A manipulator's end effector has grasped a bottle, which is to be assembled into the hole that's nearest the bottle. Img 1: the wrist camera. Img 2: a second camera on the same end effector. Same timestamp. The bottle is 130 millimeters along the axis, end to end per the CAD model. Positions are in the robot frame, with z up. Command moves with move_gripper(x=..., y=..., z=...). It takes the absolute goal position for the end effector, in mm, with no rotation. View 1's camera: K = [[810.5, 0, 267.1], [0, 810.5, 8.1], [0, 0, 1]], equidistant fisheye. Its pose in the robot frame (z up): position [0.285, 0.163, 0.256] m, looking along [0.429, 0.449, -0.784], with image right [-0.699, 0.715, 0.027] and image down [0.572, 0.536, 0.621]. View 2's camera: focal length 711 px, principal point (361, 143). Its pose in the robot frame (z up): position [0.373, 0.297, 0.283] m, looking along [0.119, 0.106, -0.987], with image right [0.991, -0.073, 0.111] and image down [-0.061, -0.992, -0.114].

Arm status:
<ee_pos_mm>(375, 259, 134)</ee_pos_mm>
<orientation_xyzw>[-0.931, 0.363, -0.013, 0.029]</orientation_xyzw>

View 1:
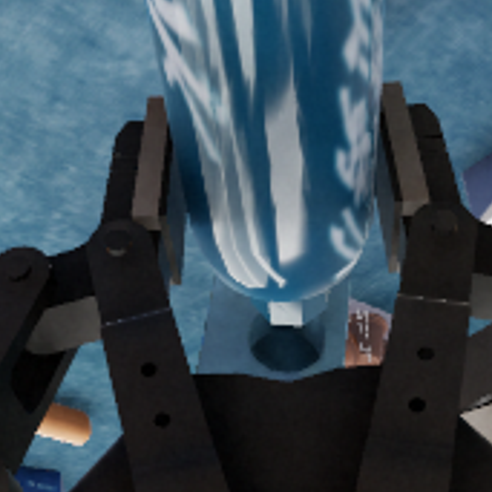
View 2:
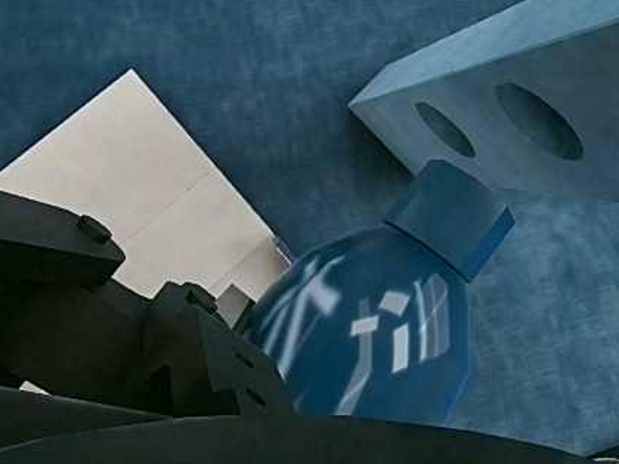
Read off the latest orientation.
[-0.931, 0.363, -0.013, 0.029]
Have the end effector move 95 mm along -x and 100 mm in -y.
move_gripper(x=280, y=159, z=134)
